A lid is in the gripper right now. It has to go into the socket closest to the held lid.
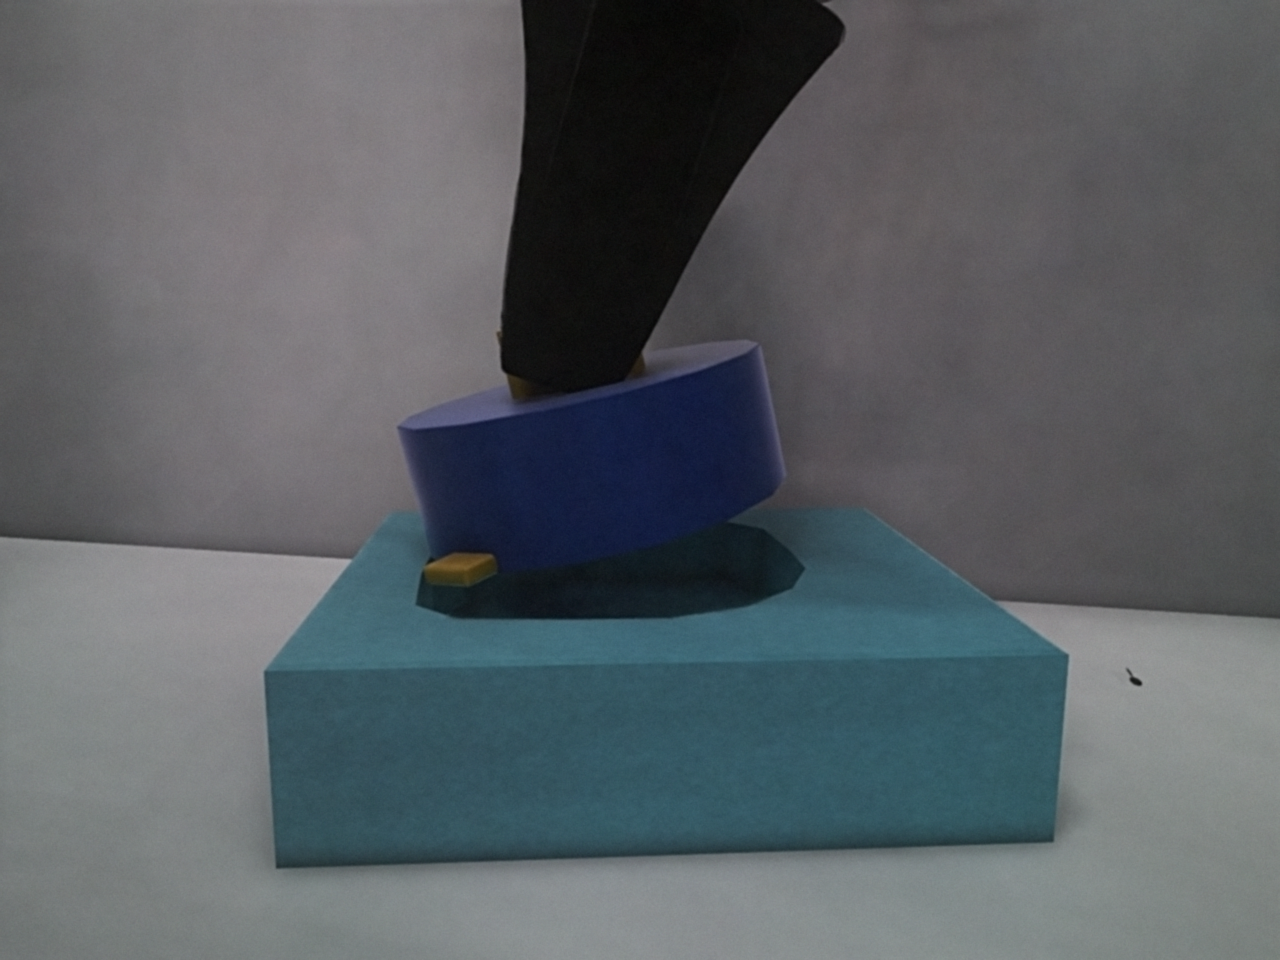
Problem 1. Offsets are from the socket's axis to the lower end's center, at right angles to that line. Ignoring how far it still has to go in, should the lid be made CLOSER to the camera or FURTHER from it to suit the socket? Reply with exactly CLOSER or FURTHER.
CLOSER
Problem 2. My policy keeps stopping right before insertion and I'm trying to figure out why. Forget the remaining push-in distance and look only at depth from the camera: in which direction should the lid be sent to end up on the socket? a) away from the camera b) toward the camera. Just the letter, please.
b
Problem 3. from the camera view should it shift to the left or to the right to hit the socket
to the right
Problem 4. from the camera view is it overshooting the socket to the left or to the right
to the left
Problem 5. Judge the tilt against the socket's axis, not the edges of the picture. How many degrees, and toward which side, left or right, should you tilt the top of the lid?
13 degrees, right
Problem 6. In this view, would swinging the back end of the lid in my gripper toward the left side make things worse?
Yes
